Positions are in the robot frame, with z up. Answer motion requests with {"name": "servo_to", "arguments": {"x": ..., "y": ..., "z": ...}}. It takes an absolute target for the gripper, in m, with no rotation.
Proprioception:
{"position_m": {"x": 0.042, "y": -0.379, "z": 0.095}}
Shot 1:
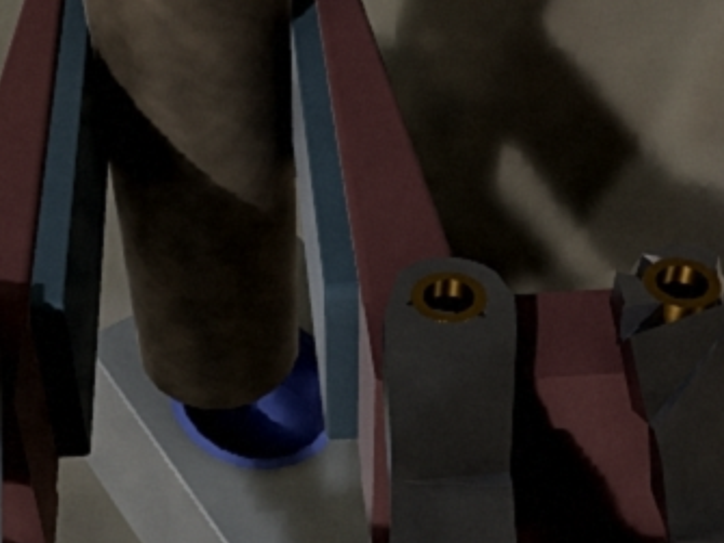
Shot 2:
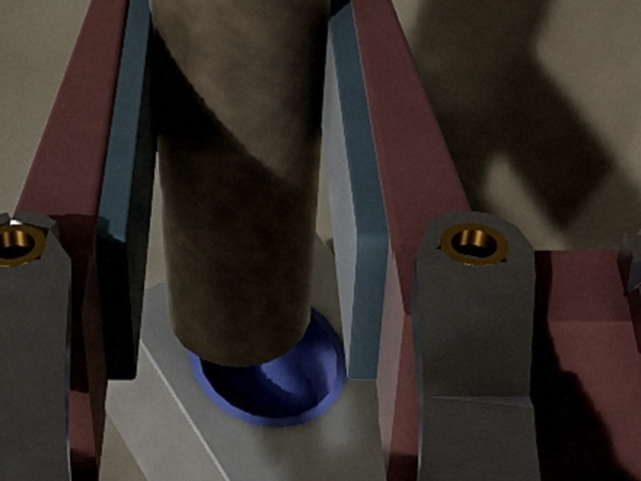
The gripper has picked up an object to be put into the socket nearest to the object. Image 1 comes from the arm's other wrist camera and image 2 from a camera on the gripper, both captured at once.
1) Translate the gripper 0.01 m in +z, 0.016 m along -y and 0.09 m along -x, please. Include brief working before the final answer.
Now at {"x": 0.042, "y": -0.379, "z": 0.095}
Move by {"x": -0.090, "y": -0.016, "z": 0.010}
x: 0.042 - 0.090 = -0.048
y: -0.379 - 0.016 = -0.395
z: 0.095 + 0.010 = 0.105
Answer: {"name": "servo_to", "arguments": {"x": -0.048, "y": -0.395, "z": 0.105}}
